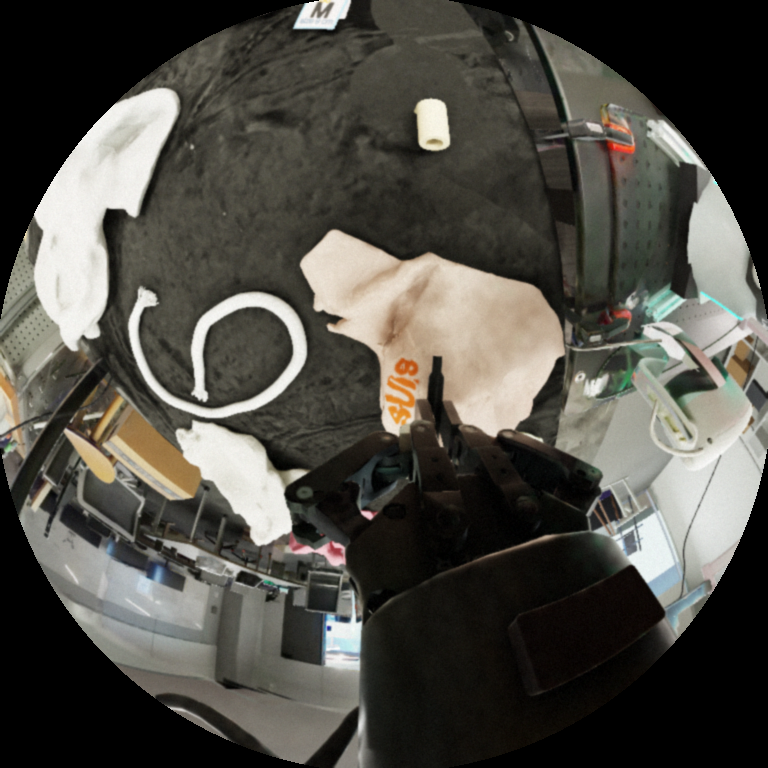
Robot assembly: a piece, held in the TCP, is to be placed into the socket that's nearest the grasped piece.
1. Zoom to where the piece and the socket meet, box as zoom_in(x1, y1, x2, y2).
zoom_in(230, 110, 630, 510)
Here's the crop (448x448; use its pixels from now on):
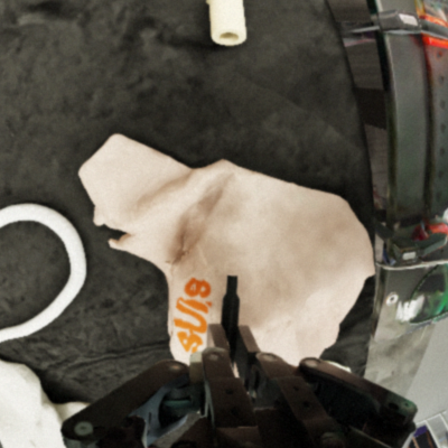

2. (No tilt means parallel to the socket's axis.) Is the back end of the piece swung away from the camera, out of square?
No

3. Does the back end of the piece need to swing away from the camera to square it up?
Yes

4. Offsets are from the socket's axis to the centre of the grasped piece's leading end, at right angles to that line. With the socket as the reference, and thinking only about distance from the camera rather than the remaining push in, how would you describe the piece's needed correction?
Further from the camera

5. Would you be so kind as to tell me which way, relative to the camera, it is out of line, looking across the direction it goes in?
Toward the camera

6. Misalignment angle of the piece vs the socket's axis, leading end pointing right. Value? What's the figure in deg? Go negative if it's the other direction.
1
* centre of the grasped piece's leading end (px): (232, 274)
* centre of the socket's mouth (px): (228, 37)
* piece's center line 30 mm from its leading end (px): (229, 327)
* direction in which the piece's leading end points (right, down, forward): [0.01, -0.96, -0.27]
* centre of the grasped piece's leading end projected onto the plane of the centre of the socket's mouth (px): (228, 32)
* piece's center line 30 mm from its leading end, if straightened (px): (229, 326)
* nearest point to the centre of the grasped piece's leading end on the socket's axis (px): (232, 272)
